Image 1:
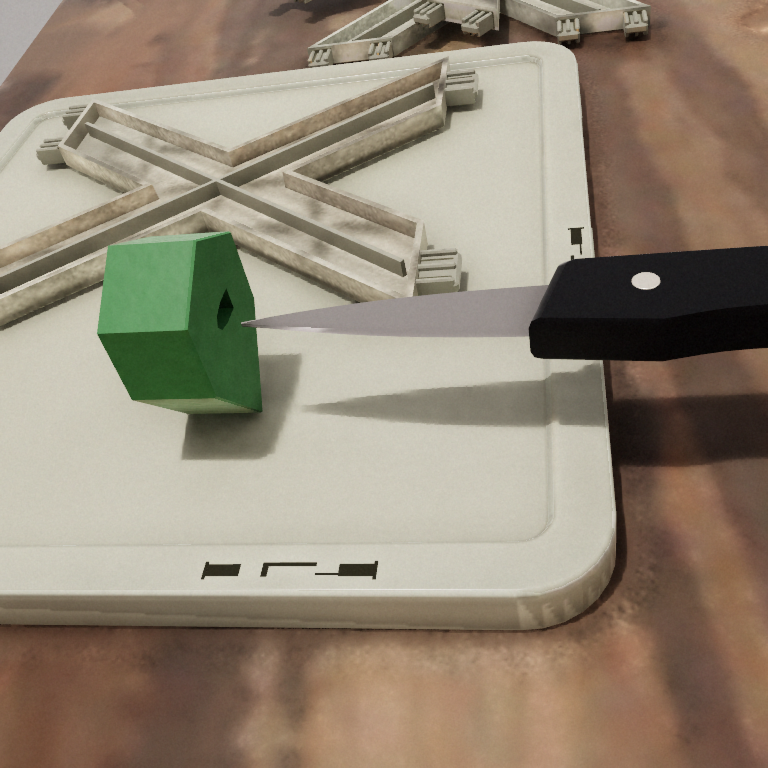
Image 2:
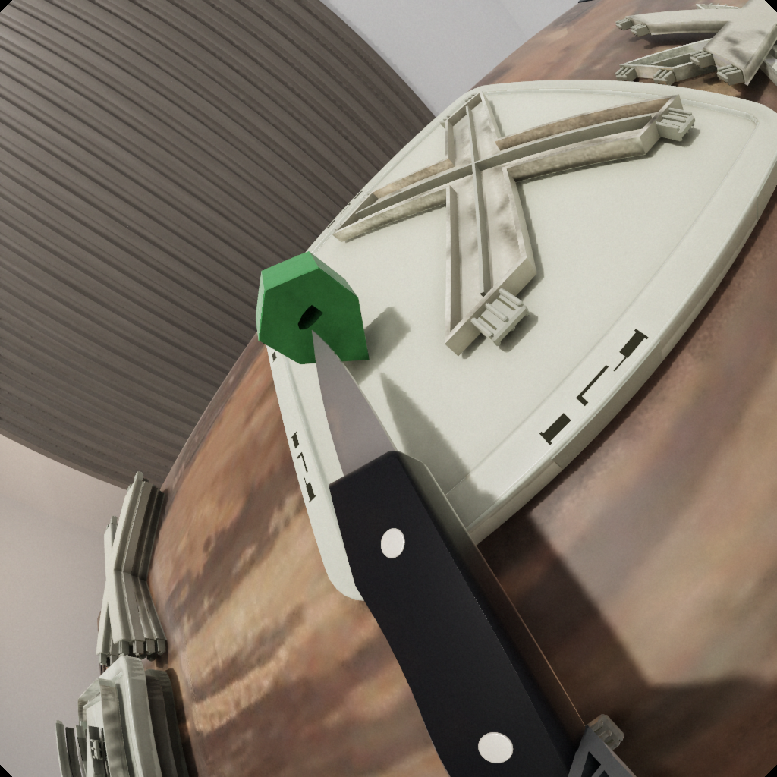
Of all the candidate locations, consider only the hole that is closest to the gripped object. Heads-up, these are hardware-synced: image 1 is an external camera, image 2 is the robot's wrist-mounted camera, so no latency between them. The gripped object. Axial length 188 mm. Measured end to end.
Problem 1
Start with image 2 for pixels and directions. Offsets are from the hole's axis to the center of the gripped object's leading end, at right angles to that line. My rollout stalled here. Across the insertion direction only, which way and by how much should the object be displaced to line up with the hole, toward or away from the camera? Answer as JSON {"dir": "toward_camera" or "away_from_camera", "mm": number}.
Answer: {"dir": "toward_camera", "mm": 3.1}
